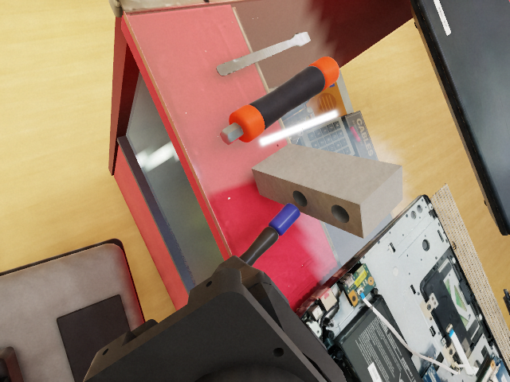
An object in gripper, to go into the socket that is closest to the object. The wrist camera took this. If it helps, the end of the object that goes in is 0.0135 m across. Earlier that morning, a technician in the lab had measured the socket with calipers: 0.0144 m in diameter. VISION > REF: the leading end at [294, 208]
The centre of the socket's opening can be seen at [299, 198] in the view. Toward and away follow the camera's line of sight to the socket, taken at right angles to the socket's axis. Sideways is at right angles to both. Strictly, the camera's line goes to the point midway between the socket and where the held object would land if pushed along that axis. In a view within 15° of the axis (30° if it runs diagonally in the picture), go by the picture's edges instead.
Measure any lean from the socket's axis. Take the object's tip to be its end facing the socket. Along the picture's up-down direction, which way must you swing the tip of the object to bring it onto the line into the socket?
Downward
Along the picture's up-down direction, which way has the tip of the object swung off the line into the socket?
Upward
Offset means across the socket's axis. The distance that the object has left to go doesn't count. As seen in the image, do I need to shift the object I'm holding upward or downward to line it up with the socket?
upward
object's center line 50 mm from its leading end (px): [250, 257]
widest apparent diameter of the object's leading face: 18 px
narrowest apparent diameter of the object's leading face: 7 px
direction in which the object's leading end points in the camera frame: [0.66, -0.65, 0.38]
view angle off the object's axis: 65°
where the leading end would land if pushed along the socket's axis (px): [300, 203]
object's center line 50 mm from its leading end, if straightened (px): [244, 248]
